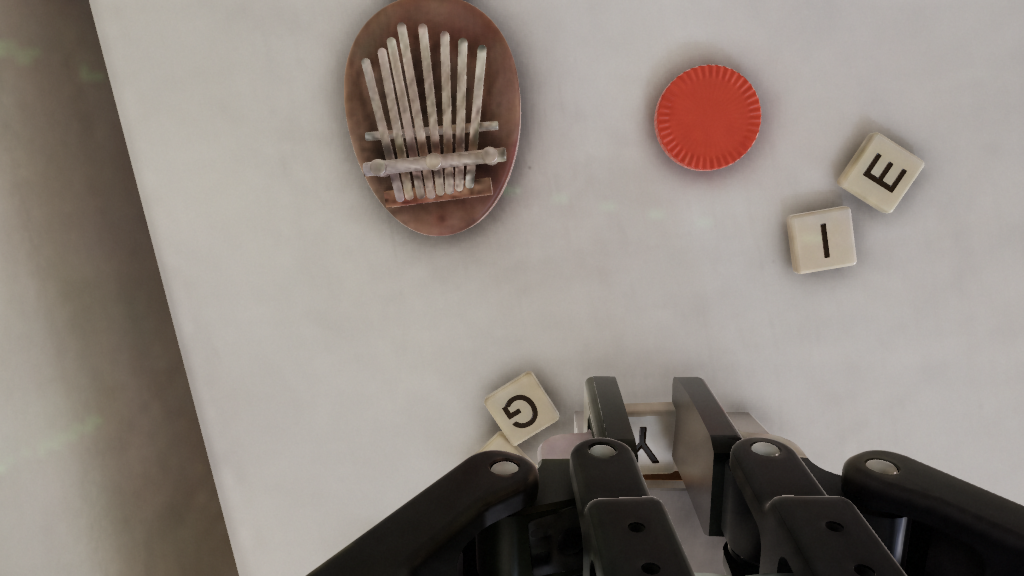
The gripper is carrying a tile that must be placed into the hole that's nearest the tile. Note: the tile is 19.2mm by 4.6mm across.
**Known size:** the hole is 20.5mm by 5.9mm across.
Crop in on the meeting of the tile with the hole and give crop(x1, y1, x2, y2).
crop(550, 350, 750, 550)
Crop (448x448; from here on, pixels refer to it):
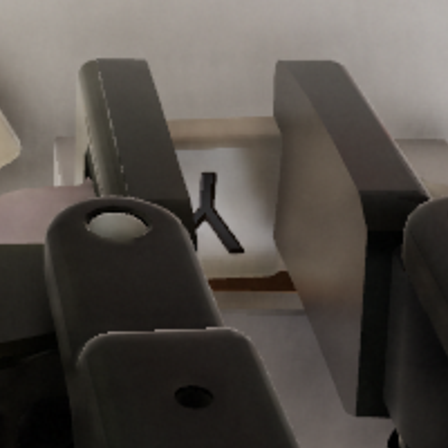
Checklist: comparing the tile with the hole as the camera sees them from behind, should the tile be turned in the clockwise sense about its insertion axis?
Yes
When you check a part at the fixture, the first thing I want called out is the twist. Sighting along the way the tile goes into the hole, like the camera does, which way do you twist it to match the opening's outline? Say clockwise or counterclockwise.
clockwise
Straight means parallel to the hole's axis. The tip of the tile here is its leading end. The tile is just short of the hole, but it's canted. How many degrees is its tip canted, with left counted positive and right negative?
+3°
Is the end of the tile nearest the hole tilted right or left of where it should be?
left
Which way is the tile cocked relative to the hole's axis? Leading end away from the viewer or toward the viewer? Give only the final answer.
away
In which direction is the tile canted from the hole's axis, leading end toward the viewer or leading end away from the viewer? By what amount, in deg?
away, 16°
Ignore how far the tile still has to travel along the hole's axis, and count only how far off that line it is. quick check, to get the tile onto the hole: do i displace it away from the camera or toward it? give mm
away from the camera, 1.8 mm
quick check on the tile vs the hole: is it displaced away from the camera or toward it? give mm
toward the camera, 1.8 mm
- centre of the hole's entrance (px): x=230, y=280
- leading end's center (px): x=194, y=270
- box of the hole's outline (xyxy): [138, 269, 325, 291]
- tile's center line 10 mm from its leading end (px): x=199, y=197
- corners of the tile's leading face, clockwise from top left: x=108, y=261, x=271, y=254, x=282, y=280, x=115, y=286
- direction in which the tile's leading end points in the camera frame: [0.01, 0.92, 0.39]
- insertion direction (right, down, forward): [0.01, 0.99, 0.12]
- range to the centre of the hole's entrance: 18.7 cm
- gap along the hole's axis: 1.6 mm
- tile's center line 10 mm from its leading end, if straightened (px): x=196, y=186
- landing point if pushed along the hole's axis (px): x=194, y=284
